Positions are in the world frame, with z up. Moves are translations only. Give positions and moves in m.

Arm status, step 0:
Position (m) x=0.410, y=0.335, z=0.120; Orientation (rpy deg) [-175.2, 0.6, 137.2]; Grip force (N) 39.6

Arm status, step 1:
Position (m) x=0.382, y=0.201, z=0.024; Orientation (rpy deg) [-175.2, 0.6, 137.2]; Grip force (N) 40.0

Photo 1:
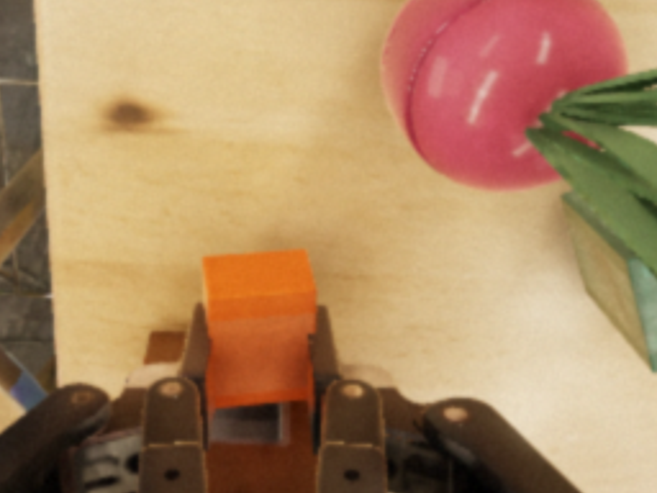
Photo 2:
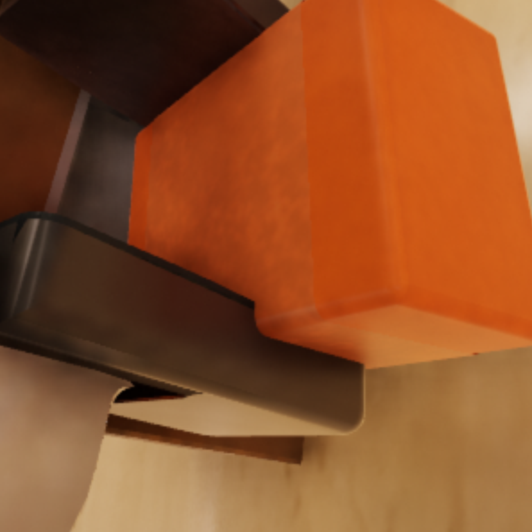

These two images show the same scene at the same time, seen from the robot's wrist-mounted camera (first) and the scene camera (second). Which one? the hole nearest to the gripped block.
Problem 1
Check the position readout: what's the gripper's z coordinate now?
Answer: 0.024 m
